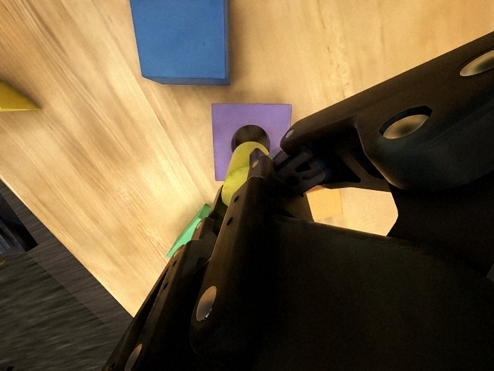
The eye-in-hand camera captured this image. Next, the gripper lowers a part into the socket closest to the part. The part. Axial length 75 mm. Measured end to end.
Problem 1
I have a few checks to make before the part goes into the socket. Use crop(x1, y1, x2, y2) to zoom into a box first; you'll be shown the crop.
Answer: crop(210, 110, 320, 220)
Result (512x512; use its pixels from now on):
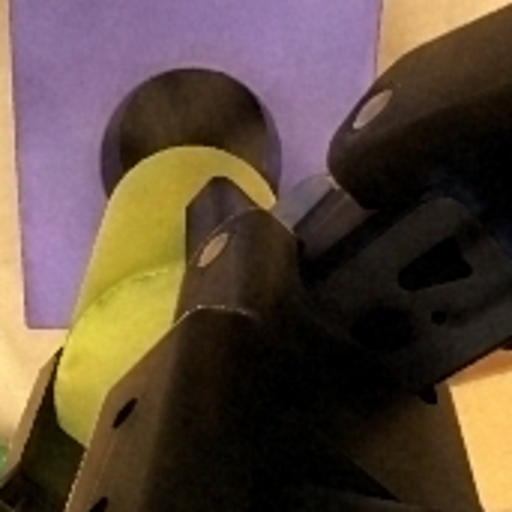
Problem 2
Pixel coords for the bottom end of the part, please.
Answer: (192, 235)
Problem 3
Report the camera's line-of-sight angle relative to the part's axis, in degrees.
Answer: 17
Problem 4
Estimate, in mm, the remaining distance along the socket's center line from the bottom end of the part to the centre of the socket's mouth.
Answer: Can't tell exactly from nearly end-on: about 1 to 21 mm. A look from the side would settle it.
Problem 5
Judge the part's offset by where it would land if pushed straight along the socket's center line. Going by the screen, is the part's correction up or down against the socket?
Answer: The correction is up on the screen.
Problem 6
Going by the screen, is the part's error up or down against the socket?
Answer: The error is down on the screen.
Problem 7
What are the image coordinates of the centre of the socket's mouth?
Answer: (191, 164)
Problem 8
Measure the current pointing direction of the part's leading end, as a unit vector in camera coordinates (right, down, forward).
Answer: [0.02, -0.42, 0.91]
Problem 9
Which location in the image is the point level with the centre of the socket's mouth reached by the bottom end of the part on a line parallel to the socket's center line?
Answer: (192, 229)
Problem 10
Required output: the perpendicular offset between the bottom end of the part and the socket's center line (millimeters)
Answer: 14
